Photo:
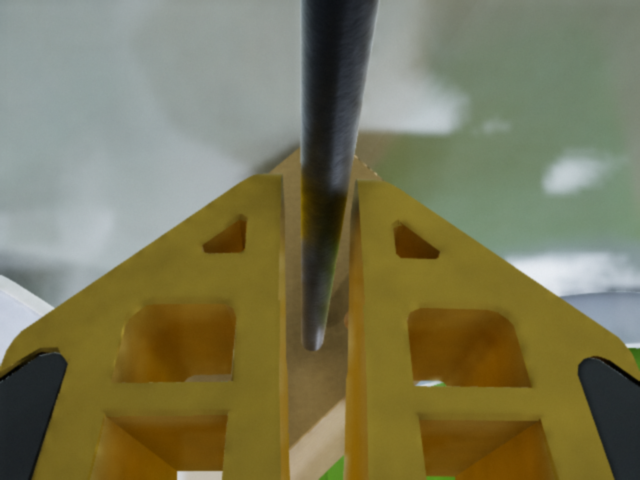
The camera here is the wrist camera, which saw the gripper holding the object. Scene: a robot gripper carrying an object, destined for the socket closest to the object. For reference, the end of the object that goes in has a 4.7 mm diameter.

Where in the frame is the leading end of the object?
(312, 341)
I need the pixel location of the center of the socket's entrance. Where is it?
(357, 320)
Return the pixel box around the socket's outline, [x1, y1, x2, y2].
[344, 307, 370, 332]
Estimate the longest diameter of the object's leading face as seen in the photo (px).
22
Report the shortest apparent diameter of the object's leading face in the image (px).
21
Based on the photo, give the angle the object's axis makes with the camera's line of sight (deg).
16
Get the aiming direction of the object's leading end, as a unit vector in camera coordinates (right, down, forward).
[-0.03, 0.41, 0.91]
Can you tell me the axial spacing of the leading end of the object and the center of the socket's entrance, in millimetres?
2.3
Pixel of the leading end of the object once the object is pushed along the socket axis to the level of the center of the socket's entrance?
(313, 345)
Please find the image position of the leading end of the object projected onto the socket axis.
(356, 316)
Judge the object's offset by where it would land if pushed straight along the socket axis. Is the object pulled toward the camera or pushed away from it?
pulled
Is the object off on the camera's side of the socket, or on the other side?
the camera's side
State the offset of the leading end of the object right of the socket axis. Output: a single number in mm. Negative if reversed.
-10.0
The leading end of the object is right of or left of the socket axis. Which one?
left
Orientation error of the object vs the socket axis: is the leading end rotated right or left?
left
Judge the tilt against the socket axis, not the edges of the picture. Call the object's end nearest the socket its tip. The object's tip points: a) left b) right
a
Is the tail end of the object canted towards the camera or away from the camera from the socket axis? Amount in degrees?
4° towards
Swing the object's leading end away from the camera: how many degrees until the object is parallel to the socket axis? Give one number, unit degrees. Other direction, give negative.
-4
